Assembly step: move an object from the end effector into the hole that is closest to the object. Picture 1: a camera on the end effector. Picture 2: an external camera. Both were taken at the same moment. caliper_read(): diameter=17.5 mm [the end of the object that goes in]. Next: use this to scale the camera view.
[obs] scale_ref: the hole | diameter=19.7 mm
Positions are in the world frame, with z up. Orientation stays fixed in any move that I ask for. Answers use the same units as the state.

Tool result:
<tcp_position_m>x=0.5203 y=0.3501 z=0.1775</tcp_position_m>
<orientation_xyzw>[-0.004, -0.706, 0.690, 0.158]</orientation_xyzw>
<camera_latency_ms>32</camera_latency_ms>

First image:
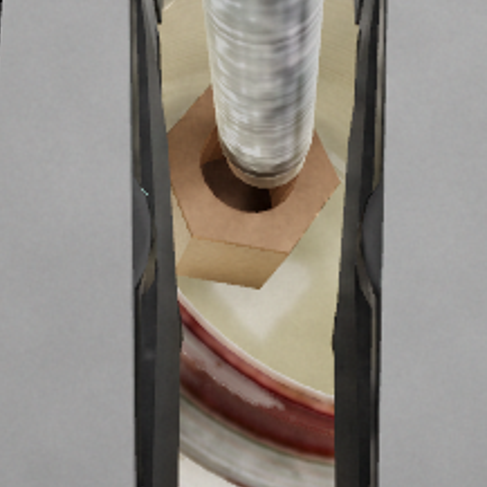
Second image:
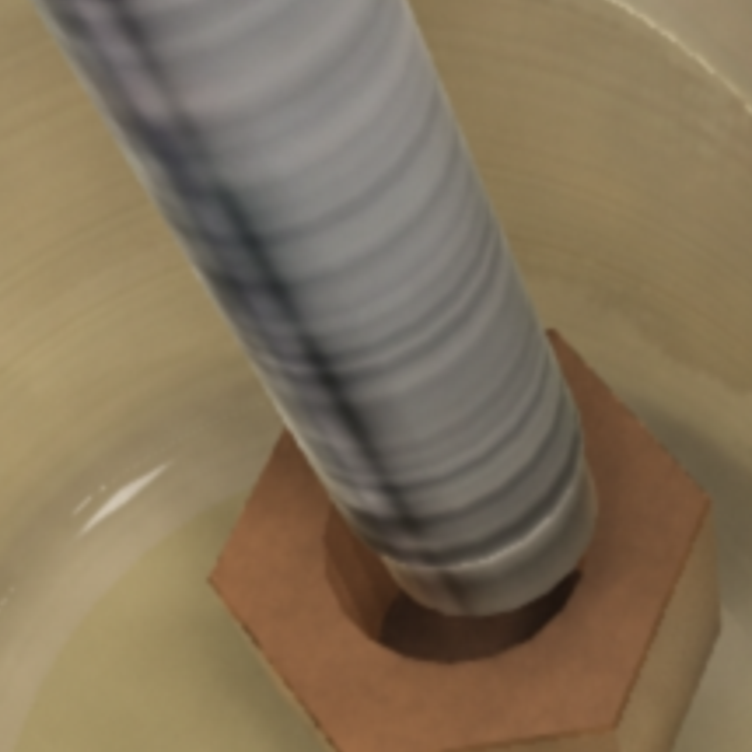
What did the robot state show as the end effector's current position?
x=0.5203 y=0.3501 z=0.1775

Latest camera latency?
32 ms
